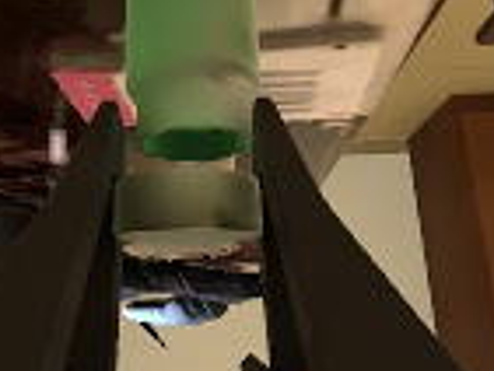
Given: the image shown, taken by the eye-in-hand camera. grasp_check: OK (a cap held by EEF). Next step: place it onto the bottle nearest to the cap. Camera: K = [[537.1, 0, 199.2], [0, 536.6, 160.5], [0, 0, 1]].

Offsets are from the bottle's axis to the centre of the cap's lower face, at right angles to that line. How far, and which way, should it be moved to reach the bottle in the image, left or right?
1.6 mm right
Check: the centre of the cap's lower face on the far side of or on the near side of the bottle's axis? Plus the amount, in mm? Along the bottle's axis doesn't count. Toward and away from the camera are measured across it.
Unclear from this view: probably between 5.0 mm to the near side and 5.0 mm to the far side. I'd look again from closer, or from another side.
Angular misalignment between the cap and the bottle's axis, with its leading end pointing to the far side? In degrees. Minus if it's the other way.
-3
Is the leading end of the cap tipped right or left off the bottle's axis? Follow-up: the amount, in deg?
1° right
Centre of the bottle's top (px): (194,146)
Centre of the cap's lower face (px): (187,183)
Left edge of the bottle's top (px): (135,147)
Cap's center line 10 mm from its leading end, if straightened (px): (188,232)
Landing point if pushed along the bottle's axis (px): (186,144)
